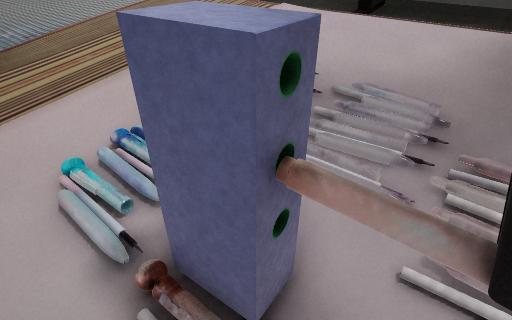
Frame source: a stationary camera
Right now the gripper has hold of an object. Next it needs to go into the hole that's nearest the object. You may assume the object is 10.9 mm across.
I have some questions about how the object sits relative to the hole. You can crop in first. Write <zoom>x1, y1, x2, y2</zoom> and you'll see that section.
<zoom>230, 90, 410, 270</zoom>
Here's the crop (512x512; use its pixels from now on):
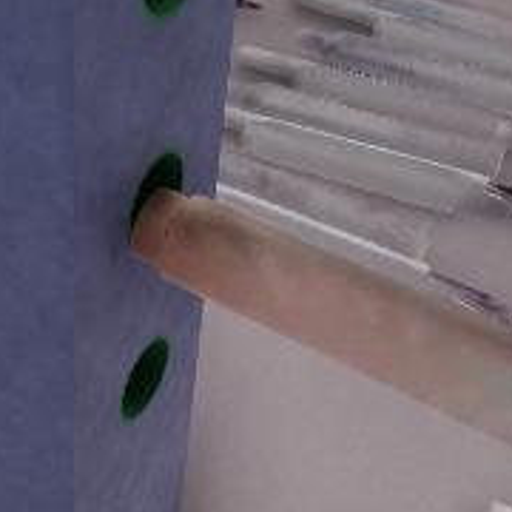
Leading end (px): (150,221)
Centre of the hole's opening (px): (157,201)
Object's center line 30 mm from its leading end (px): (389,331)
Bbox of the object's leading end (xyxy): [129, 187, 169, 255]
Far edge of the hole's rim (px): (175,208)
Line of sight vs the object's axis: 69.2 degrees
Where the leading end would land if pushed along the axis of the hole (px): (142,218)
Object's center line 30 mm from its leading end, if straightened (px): (393,317)
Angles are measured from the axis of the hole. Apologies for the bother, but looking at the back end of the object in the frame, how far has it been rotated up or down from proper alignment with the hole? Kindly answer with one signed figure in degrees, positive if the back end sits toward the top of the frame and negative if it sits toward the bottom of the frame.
-3.0°
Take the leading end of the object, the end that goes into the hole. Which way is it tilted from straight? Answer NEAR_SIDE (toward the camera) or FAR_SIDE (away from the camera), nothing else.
NEAR_SIDE
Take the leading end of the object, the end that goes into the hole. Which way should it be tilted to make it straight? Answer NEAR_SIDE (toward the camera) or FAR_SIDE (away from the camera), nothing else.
FAR_SIDE
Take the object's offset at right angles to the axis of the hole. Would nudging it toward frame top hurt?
No
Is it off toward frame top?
No
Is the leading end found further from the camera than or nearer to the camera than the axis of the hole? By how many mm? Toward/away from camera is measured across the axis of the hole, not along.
Nearer, 2.4 mm
